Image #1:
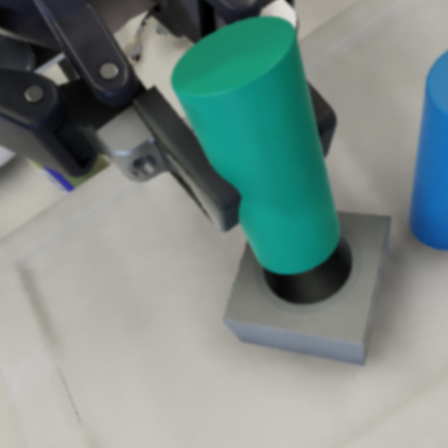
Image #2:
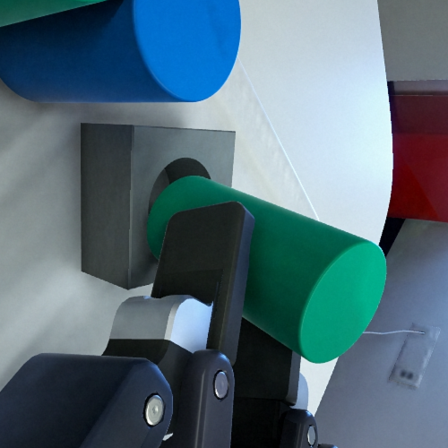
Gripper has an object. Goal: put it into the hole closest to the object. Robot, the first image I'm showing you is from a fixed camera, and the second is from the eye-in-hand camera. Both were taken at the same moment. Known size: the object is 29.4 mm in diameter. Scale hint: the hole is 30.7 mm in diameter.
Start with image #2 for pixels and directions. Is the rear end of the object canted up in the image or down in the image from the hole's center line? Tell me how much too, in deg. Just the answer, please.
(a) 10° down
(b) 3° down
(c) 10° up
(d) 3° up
a
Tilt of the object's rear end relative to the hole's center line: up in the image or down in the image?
Down
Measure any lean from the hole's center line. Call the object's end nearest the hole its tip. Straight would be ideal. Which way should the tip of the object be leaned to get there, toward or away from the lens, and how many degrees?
Toward the lens, 8°
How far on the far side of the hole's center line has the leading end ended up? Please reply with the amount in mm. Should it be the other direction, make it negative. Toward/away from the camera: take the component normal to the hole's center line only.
-4
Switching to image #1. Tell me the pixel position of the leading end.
[296, 240]
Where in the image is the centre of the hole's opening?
[306, 263]
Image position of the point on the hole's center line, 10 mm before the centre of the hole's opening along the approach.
[302, 247]
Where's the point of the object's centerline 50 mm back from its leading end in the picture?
[244, 93]
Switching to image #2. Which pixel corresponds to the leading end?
[186, 221]
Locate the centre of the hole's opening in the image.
[183, 205]
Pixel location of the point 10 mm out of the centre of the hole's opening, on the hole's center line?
[206, 210]
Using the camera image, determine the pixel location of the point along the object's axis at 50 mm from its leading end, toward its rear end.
[313, 288]
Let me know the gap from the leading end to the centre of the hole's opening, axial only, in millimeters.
6 mm
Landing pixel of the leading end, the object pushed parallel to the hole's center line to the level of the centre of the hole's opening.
[172, 218]
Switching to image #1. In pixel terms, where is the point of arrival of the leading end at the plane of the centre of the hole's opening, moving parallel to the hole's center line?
[299, 249]
